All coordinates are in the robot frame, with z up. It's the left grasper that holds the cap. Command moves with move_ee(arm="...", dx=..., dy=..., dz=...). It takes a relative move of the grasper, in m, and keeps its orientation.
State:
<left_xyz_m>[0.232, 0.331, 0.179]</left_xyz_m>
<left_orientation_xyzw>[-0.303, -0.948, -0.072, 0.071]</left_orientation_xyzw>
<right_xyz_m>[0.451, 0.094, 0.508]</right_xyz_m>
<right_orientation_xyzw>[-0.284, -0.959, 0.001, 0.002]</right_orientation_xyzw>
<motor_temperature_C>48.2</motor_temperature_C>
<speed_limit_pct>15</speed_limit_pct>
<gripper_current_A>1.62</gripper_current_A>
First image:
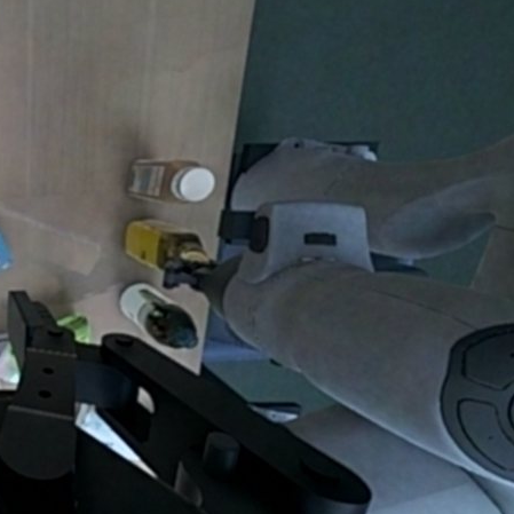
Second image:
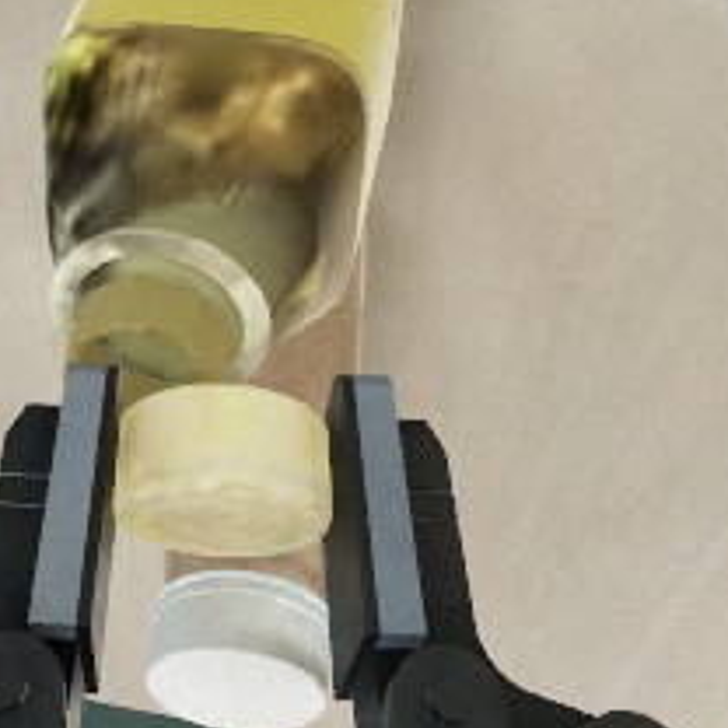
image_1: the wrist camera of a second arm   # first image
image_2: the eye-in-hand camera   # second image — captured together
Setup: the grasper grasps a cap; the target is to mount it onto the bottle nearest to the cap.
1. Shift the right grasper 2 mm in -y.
move_ee(arm="right", dx=0.000, dy=-0.002, dz=0.000)
